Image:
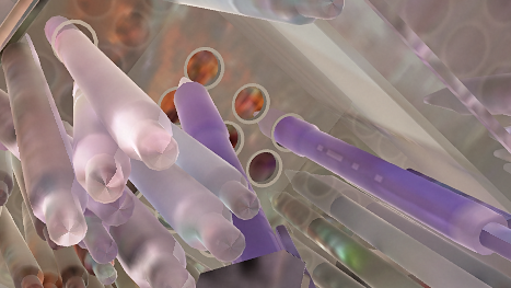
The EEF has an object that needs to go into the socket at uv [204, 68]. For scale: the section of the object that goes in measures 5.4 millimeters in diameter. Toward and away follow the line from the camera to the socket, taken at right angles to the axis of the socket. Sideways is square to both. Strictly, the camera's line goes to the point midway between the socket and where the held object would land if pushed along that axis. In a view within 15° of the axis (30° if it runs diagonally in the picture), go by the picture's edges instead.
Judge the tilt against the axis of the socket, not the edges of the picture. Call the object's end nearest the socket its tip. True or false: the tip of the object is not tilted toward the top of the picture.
False
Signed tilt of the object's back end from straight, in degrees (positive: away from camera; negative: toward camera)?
-3°
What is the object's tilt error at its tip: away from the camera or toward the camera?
The tip is off by 3° away from the camera.
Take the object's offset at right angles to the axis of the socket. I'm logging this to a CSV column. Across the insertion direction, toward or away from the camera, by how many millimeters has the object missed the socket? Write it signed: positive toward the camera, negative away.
6.3
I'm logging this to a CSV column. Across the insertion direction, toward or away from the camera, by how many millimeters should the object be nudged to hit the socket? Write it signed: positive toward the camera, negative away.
-6.3
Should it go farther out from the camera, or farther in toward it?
Farther out from the camera, 6.3 mm.
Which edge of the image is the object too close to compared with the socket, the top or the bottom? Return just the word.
bottom
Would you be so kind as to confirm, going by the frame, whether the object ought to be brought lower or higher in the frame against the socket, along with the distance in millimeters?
Higher, 5.8 mm
